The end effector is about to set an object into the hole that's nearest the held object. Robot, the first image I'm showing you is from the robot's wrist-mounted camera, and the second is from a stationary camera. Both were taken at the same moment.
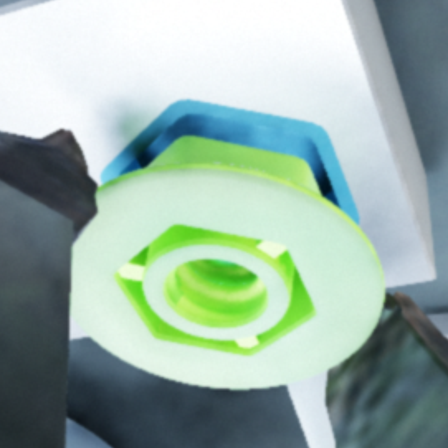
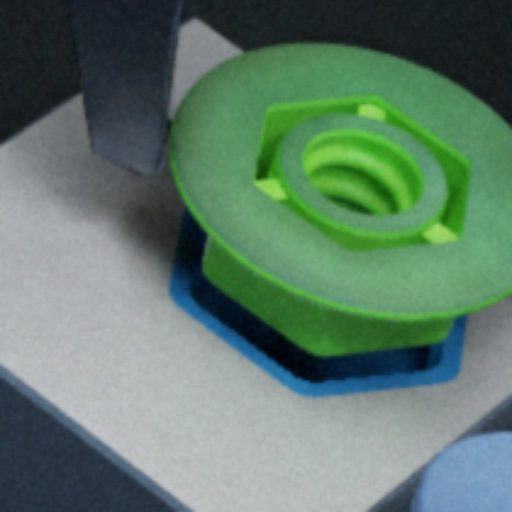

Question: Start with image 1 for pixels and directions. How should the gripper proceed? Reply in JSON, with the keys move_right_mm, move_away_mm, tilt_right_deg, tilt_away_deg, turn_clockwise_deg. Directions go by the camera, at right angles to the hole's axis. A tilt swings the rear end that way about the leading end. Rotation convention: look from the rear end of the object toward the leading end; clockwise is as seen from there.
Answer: {"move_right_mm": 0.1, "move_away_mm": -0.3, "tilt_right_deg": 1, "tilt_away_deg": 0, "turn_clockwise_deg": 0}
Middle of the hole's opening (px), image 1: (230,200)
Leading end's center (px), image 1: (227,218)
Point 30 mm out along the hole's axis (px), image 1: (201,416)
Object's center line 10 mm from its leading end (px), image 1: (217,281)
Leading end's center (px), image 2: (331,263)
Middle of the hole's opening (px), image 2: (322,282)
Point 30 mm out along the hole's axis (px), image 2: (410,50)
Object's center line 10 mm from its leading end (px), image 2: (358,186)
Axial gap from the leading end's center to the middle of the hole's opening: 2.9 mm
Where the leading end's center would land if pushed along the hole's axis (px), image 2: (323,284)
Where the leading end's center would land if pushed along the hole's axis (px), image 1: (230,201)
